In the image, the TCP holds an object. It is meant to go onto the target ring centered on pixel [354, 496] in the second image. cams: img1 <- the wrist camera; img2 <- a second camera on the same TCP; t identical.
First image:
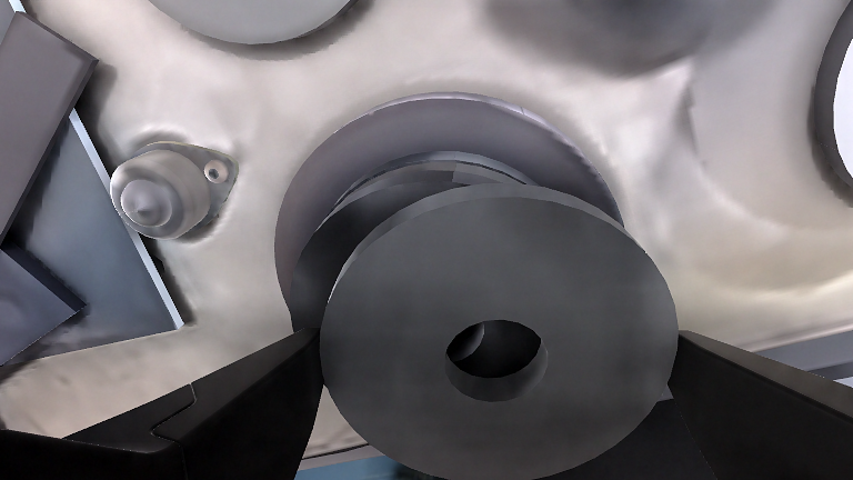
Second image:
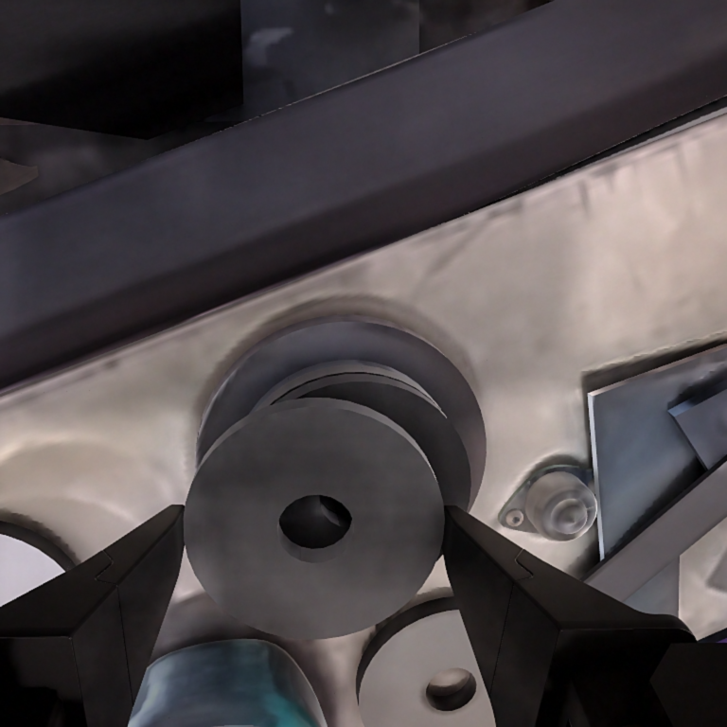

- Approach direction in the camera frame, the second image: [-0.16, -0.29, 0.94]
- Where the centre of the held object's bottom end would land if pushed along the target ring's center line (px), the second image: [313, 504]
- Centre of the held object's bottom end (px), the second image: [315, 516]

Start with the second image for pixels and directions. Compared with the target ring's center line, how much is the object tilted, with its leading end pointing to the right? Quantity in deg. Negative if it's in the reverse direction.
5
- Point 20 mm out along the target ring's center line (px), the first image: [430, 385]
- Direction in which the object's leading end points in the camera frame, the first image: [0.02, -0.43, 0.90]

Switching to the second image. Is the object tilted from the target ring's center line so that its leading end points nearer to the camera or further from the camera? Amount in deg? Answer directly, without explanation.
1 degree further
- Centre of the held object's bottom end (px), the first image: [492, 340]
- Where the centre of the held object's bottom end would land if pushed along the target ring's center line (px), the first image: [491, 322]
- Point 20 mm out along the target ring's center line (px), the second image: [365, 530]
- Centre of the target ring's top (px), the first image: [439, 327]
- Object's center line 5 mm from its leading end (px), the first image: [494, 354]
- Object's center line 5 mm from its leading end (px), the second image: [315, 524]
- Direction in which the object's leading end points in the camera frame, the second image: [-0.08, -0.28, 0.96]
